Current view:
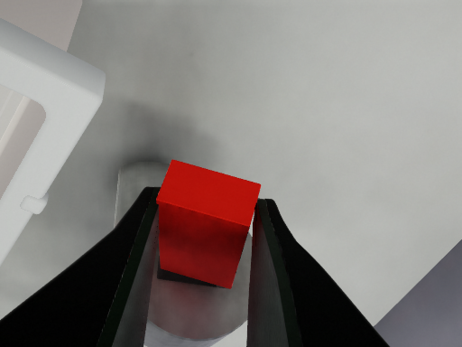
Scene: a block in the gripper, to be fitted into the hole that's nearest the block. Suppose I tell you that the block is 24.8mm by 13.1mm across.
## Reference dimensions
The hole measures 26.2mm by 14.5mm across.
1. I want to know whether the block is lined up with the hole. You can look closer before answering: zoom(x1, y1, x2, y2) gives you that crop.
zoom(80, 97, 330, 347)
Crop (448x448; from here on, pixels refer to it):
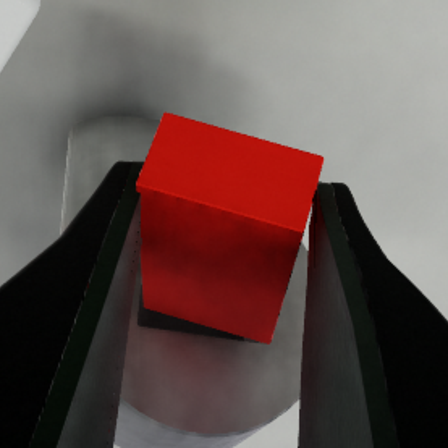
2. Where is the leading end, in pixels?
[216, 295]
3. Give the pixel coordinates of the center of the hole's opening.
[206, 299]
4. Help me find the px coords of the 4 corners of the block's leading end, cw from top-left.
[164, 246], [287, 282], [270, 345], [142, 308]
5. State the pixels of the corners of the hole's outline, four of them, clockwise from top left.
[143, 254], [270, 275], [268, 344], [136, 325]
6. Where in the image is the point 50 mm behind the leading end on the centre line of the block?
[231, 171]
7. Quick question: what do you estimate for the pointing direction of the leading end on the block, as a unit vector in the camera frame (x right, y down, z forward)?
[-0.09, 0.50, 0.86]
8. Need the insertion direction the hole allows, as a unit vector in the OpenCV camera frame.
[-0.35, 0.48, 0.80]
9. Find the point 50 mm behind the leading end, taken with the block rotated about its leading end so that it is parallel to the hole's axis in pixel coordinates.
[320, 178]
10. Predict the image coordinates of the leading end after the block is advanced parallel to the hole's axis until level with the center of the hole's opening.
[209, 303]
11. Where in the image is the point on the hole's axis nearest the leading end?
[213, 291]
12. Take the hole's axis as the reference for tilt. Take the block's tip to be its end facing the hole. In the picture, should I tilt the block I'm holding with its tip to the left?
Yes
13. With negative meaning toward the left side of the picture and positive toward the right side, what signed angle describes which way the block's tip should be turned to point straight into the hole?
-15°
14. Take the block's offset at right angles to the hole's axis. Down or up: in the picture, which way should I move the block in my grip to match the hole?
up
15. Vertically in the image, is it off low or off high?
Low
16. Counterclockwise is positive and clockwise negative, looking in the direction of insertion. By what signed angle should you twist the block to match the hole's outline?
+14°
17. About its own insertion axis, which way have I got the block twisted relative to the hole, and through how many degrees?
Clockwise, through 14 degrees.
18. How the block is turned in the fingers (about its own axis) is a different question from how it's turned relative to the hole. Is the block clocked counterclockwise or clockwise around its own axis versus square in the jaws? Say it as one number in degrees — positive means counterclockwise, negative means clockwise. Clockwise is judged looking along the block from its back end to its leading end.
-12
